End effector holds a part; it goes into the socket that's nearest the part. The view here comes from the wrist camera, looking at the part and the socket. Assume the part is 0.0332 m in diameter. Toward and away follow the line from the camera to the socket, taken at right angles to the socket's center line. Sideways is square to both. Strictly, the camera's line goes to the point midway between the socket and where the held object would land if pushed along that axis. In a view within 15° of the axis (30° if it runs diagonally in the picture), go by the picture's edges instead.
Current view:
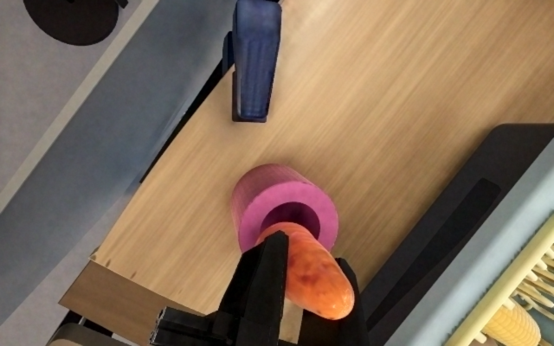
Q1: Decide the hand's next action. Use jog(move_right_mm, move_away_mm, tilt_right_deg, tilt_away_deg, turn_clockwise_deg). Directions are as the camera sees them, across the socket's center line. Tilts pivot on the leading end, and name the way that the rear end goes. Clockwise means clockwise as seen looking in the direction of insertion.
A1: jog(9.6, 0.2, -10, 5, 0)

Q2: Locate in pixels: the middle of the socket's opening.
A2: (290, 231)

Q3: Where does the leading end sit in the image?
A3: (281, 251)

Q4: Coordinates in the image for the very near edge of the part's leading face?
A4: (266, 227)

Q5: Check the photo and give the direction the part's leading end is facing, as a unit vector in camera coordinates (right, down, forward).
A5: [-0.35, -0.06, 0.94]

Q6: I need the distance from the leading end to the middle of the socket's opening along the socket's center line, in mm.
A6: 12.1

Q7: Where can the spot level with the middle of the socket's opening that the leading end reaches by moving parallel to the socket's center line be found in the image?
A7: (276, 240)

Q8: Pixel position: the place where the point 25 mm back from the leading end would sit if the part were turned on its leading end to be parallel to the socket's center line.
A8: (295, 278)

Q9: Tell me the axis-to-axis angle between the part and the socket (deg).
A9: 11.2
